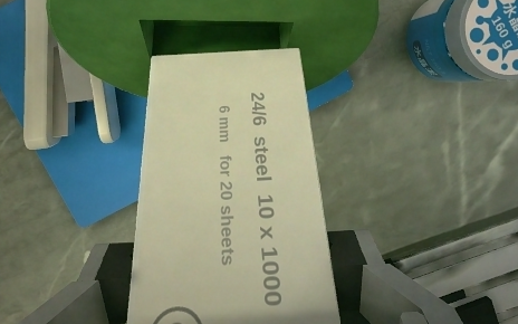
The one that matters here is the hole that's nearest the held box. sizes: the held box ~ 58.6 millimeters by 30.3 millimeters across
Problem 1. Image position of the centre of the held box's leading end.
(227, 73)

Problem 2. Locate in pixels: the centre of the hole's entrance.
(217, 43)

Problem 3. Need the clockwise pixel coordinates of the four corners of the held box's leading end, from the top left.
(151, 55), (299, 47), (293, 88), (166, 96)

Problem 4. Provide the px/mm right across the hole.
2.4

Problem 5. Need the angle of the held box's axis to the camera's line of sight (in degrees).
55°

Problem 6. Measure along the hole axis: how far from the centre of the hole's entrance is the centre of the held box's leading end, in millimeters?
10.6 mm

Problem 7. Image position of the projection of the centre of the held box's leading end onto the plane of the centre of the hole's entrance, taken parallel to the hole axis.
(227, 52)

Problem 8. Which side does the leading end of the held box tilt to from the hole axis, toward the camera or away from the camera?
away

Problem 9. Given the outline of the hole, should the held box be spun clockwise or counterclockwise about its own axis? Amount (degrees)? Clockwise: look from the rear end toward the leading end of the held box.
clockwise, 5°

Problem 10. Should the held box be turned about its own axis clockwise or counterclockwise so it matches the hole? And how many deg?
clockwise, 5°

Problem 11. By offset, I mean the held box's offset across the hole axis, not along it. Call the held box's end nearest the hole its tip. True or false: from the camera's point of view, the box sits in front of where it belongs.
False
